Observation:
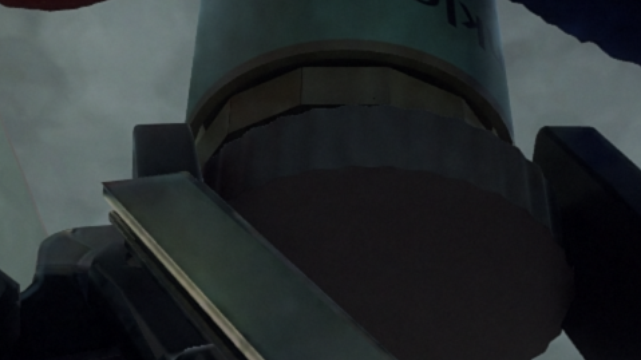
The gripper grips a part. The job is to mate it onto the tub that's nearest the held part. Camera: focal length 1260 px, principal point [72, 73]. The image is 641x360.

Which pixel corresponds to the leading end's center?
[366, 235]

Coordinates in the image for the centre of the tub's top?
[344, 212]

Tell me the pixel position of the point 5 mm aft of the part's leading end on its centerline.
[367, 266]

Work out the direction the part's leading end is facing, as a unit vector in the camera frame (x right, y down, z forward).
[0.15, -0.69, 0.71]

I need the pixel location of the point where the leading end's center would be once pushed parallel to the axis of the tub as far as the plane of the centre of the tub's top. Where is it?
[365, 186]

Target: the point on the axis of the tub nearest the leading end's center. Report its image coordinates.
[344, 260]

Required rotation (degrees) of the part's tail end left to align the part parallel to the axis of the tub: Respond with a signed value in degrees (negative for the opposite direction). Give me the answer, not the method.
0

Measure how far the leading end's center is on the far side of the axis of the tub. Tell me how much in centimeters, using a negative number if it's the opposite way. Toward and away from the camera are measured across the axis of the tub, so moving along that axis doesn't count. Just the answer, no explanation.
-0.54

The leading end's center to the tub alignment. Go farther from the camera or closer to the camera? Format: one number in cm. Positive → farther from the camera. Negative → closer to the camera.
0.54
